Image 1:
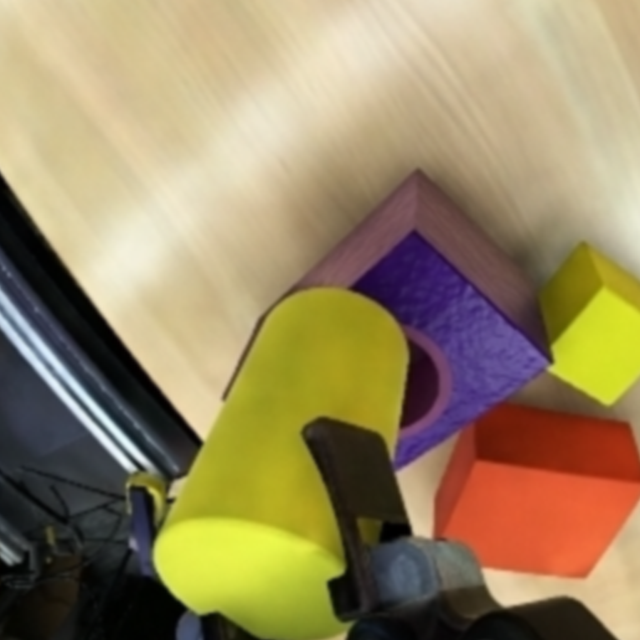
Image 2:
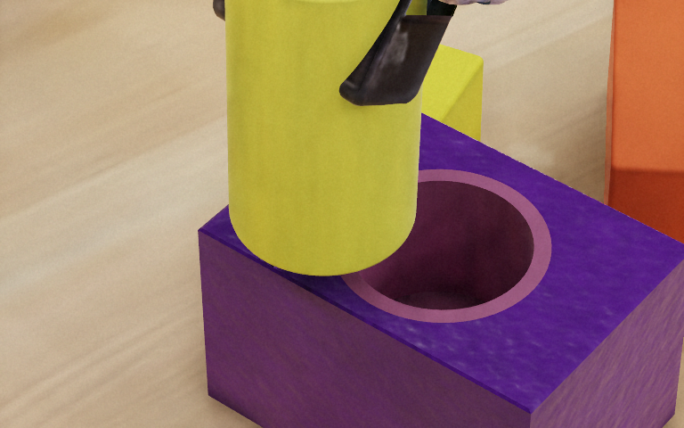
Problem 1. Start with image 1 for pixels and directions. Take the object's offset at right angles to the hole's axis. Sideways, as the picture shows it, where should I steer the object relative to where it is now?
Further right
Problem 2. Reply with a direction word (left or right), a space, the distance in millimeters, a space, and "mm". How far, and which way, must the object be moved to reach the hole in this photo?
right 13.2 mm
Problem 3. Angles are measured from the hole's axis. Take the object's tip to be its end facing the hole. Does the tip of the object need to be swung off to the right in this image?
No.
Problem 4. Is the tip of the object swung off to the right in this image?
Yes.
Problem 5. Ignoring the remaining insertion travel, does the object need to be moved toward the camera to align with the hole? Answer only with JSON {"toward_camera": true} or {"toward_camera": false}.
{"toward_camera": false}
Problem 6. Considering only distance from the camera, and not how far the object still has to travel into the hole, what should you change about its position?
Move it farther from the camera
